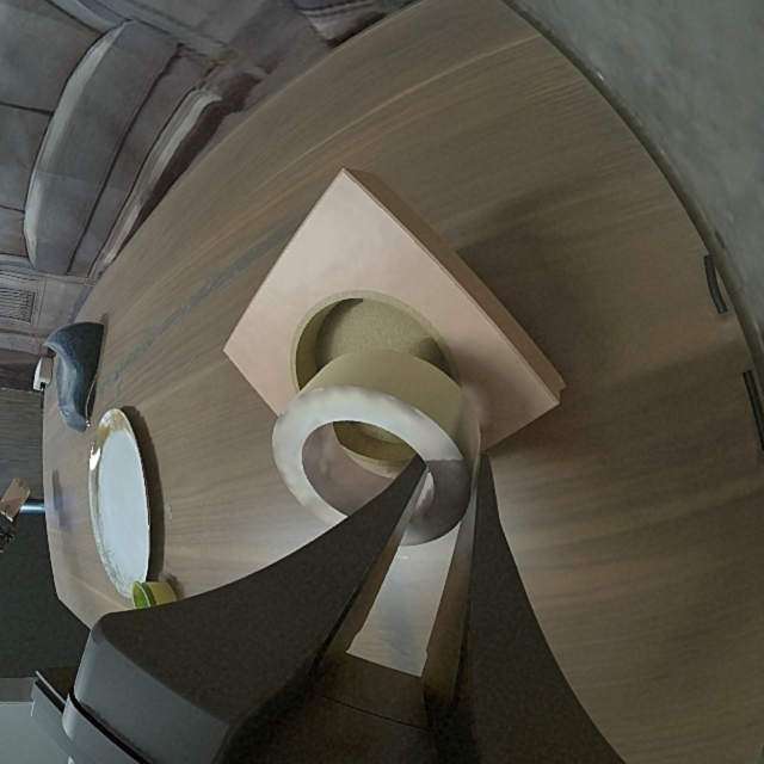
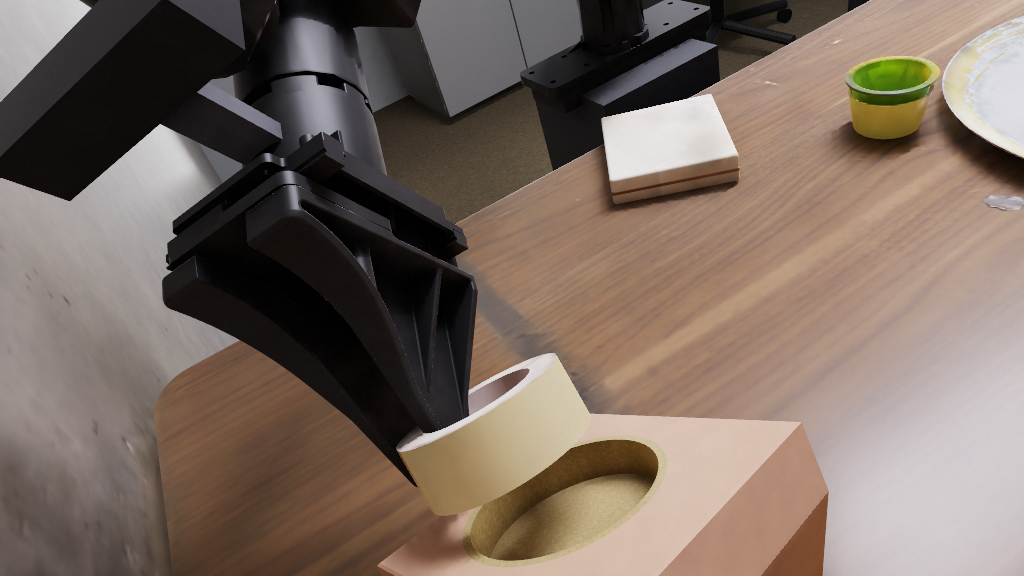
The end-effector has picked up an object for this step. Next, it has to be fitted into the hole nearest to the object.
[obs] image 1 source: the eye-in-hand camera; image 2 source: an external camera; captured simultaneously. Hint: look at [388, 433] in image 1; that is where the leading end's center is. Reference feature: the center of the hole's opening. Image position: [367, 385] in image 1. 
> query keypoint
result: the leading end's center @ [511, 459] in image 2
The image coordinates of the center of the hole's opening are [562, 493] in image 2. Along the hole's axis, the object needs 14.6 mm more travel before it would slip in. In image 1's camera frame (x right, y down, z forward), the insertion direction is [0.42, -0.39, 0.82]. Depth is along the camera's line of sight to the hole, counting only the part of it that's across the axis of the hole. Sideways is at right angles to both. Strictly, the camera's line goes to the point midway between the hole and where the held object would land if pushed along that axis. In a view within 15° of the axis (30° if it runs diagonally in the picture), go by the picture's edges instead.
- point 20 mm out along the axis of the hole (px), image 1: [343, 407]
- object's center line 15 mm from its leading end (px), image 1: [375, 457]
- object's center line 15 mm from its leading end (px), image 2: [491, 425]
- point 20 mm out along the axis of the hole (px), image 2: [540, 445]
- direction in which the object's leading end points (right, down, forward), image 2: [0.49, 0.87, 0.04]
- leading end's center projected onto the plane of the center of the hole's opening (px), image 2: [526, 492]
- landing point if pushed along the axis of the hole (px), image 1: [402, 415]

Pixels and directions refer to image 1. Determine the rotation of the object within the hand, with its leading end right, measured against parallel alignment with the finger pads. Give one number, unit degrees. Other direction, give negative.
-1

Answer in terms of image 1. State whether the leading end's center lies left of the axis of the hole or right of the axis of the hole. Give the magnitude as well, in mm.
right, 19.0 mm
